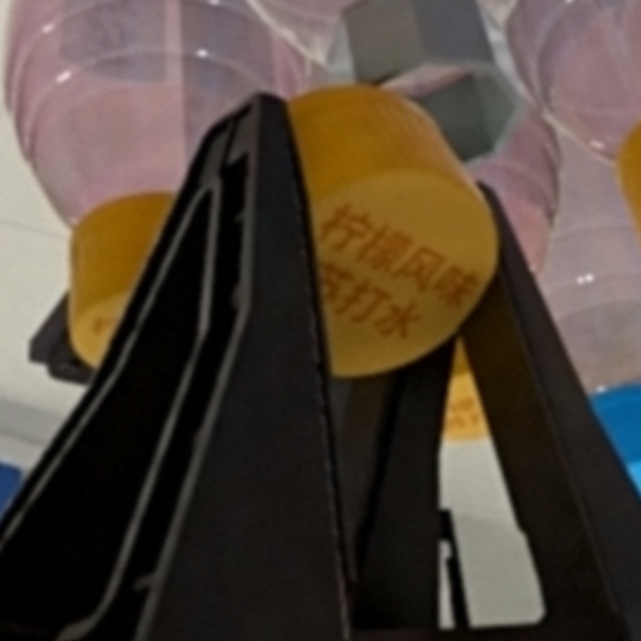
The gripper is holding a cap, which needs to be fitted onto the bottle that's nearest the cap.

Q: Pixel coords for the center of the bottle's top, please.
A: (433, 123)
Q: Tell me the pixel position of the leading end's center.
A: (333, 193)
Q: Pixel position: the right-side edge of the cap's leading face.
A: (446, 154)
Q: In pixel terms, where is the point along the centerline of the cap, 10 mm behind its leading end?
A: (357, 238)
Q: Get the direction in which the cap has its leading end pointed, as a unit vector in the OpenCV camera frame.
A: [-0.25, -0.54, 0.81]
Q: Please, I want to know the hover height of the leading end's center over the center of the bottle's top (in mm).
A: 10.6
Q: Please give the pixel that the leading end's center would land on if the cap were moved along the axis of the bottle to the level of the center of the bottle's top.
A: (323, 132)
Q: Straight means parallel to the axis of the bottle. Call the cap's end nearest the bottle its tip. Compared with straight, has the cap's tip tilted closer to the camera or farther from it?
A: Farther from the camera.
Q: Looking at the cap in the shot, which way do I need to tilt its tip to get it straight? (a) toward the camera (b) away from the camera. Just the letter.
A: a
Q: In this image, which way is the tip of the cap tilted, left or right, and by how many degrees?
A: Left, 13 degrees
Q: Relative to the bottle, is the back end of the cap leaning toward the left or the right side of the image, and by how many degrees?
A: Toward the right side, 13 degrees
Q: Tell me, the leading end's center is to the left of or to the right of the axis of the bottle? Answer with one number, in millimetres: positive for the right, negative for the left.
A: -14.7
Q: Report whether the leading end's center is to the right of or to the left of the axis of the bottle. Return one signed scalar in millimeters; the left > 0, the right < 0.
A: 14.7
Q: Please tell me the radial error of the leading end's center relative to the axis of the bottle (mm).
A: 14.9
